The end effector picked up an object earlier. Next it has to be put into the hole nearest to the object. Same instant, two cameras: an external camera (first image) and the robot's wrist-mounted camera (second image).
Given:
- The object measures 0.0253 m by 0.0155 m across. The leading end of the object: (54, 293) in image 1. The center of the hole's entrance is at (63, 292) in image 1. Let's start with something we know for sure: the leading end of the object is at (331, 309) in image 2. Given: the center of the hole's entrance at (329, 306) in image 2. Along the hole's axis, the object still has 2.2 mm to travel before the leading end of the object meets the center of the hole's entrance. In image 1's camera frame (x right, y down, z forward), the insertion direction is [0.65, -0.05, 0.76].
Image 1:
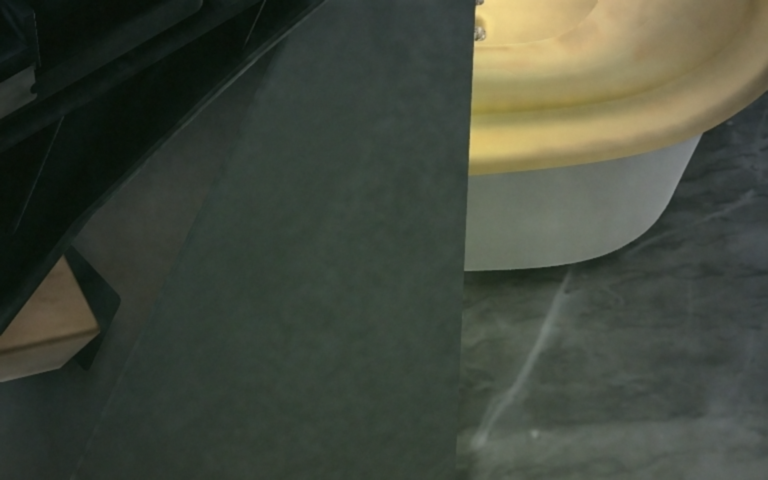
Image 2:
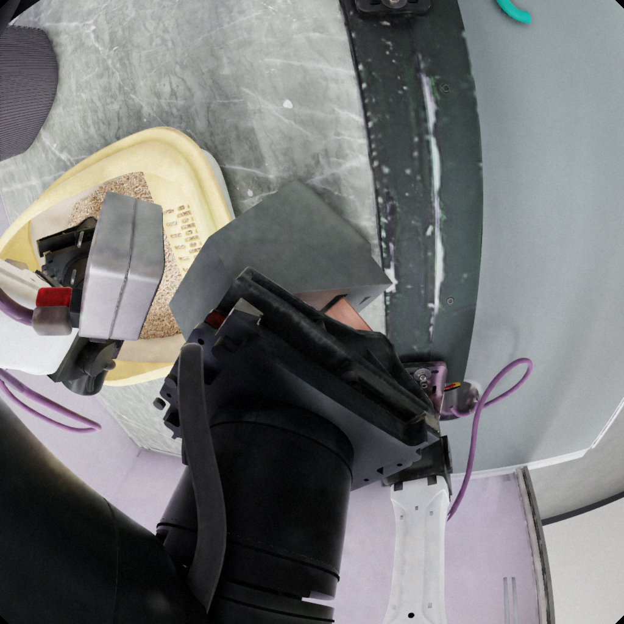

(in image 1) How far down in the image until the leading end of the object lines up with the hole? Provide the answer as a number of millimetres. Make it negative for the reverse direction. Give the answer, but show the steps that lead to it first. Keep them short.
Leading end at (54, 293), hole at (63, 292)
Gap along the axis ≈ 2.2 mm
Pushed straight in, it lands at (62, 292)
Its miss has a component of 0.2 px down in the image
Scale that way ≈ 5.21 px/mm
Offset = 0.2 / 5.21 = 0.0 mm
Answer: 0.0
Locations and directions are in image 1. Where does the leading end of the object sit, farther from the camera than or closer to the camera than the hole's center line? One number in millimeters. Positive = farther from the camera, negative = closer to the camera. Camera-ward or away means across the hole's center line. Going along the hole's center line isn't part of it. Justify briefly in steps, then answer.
Image 1: leading end at (54, 293), hole at (63, 292)
Image 2: leading end at (331, 309), hole at (329, 306)
Let g be the gap along the axis, d the offset away from image 1's camera, and s the offset downward in image 1
s ≈ 0.0 mm
In image 1 it looks 1.8 mm out along the axis: 0.76 g + 0.66 d = 1.8
In image 2 it looks 2.2 mm out along the axis: 0.97 g + 0.21 d + 0.09 s = 2.2
Solving: g = 2.2 mm, d = 0.2 mm
Answer: 0.2
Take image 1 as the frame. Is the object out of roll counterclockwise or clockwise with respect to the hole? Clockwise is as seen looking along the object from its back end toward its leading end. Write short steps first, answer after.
Across its leading end, its midline runs from (26, 236) to (82, 350)
Matched to the hole, that would run from (15, 254) to (94, 333)
So it's rolled about 23° clockwise
Answer: clockwise
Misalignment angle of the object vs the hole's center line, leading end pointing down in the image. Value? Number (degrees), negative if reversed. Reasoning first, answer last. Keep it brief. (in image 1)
Leading end at (54, 293)
10 mm back along its center line: (14, 301)
If it were straight, that would be at (13, 296)
The difference has a component of 4.6 px down in the image
At about 5.33 px/mm, that's 4.6 / 5.33 = 0.9 mm
Its back end leans asin(0.9 / 10) = 5° that way, so its leading end points up in the image
Answer: -5
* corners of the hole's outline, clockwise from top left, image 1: (40, 212), (122, 298), (87, 373), (7, 285)
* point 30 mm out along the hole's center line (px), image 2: (354, 341)
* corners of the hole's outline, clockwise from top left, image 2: (310, 319), (336, 295), (348, 293), (323, 316)
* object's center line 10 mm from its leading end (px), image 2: (340, 320)
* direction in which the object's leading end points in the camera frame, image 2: [-0.62, -0.75, 0.22]
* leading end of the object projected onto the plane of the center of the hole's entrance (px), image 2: (329, 306)
